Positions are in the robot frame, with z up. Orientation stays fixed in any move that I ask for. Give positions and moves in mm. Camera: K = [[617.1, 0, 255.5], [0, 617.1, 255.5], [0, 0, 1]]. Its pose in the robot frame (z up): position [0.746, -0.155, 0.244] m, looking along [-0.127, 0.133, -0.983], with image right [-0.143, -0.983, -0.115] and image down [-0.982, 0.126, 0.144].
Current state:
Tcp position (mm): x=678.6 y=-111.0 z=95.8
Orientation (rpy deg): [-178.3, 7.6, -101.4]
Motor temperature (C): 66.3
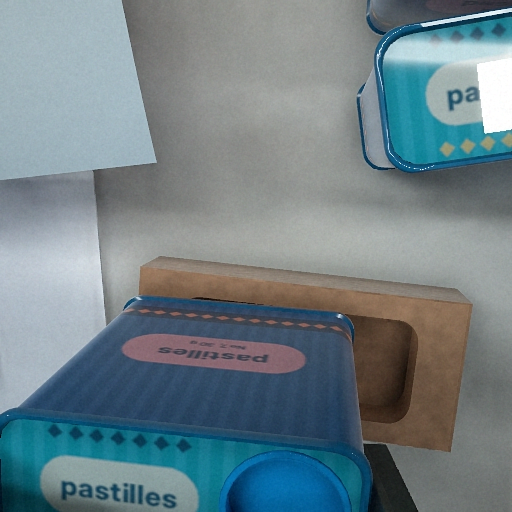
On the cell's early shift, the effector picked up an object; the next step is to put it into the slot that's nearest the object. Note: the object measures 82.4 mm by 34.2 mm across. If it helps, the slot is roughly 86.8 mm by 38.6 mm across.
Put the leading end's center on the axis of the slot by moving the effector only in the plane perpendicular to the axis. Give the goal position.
x=670.5 y=-130.2 z=95.8
